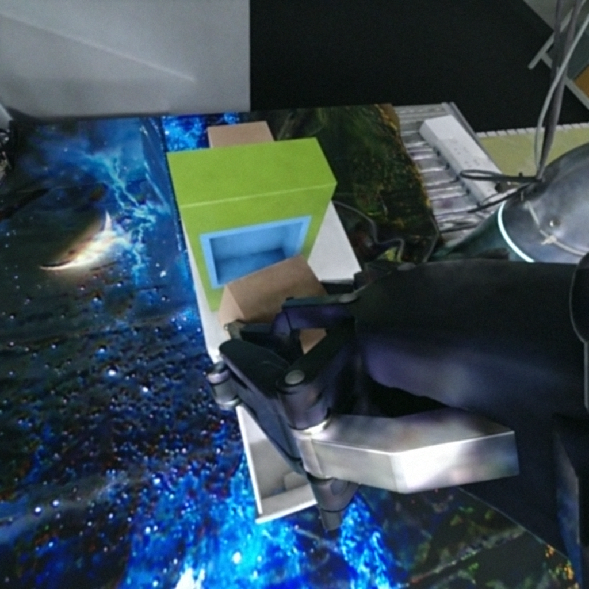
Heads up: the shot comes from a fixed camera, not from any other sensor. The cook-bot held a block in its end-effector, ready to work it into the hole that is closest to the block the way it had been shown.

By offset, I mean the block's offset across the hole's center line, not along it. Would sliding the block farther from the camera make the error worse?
Yes
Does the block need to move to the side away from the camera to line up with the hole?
No
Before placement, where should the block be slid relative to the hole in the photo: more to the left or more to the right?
It should be slid more to the right.
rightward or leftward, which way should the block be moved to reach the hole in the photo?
rightward
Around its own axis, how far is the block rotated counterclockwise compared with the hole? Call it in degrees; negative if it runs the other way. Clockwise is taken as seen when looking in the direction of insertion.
-9
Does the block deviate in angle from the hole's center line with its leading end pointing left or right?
left
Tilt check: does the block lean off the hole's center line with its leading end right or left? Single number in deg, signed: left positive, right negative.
13
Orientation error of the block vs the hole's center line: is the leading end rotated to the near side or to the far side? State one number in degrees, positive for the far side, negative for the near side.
-7
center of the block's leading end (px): (256, 287)
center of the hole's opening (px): (256, 256)
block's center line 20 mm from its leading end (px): (270, 311)
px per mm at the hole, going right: 1.4
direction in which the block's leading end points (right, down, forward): [-0.52, -0.83, 0.21]
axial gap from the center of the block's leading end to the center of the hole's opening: 17.7 mm
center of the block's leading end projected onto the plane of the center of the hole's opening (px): (250, 266)
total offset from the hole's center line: 12.7 mm
